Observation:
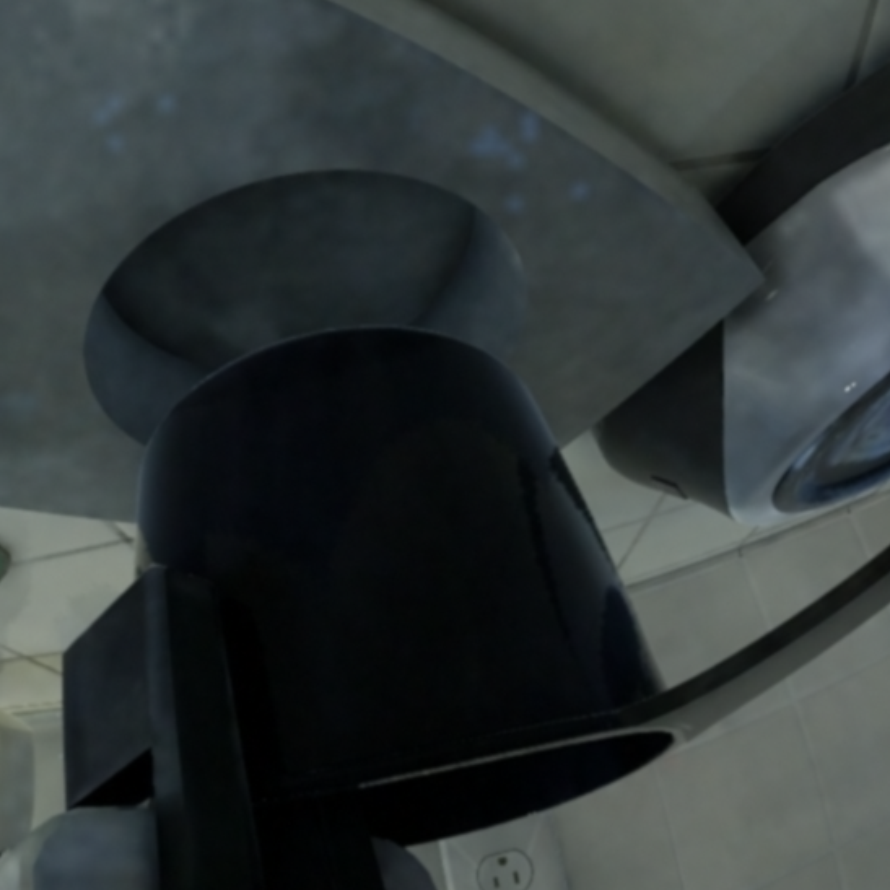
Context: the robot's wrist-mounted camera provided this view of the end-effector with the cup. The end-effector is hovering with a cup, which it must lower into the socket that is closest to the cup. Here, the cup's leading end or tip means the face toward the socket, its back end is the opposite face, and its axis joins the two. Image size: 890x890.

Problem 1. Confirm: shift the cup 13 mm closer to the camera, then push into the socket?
No. Swing the cup's back end 8° farther from the camera, pivoting on its leading end. Then make that move, and guide it straight in.
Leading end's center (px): (341, 469)
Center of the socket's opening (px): (312, 357)
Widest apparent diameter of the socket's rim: 449 px
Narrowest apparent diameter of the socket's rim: 294 px
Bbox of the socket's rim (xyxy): [83, 170, 527, 473]
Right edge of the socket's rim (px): (526, 311)
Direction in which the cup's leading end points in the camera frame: [-0.13, -0.74, 0.66]
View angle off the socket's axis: 51°
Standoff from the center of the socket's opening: 16 mm
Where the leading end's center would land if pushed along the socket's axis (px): (325, 397)
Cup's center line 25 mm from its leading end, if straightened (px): (371, 602)
